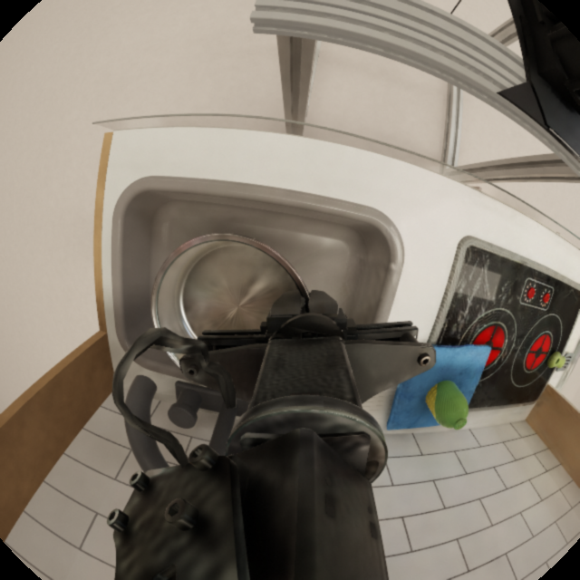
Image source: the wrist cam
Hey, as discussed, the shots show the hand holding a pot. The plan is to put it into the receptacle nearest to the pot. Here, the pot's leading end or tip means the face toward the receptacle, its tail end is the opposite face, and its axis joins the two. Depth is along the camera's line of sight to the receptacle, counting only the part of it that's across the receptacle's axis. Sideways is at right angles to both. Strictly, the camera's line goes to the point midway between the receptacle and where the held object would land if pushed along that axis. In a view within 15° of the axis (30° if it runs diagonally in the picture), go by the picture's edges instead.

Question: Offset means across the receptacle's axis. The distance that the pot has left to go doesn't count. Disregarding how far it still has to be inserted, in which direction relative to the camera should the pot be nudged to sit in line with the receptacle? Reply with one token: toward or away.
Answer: away
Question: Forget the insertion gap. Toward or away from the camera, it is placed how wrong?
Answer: Too much toward the camera
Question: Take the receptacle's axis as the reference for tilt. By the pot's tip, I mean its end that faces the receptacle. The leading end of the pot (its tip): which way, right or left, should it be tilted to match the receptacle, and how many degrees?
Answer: Left, 4.6°
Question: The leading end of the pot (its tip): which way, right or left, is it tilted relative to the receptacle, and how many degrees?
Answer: Right, 4.6°
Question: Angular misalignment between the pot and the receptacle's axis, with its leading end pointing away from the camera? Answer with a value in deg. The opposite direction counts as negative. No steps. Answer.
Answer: +0.7
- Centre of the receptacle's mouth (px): x=239, y=303
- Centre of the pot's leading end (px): x=238, y=306
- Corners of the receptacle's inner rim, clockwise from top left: x=121, y=186, x=403, y=228, x=350, y=400, x=124, y=357
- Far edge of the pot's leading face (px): x=213, y=354
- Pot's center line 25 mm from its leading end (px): x=227, y=320
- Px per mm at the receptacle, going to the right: 1.3
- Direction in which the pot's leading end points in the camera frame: [0.08, -0.26, 0.96]
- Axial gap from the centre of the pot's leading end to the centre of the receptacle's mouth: 33 mm
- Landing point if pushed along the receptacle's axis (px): x=246, y=291
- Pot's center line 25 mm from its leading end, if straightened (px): x=230, y=322
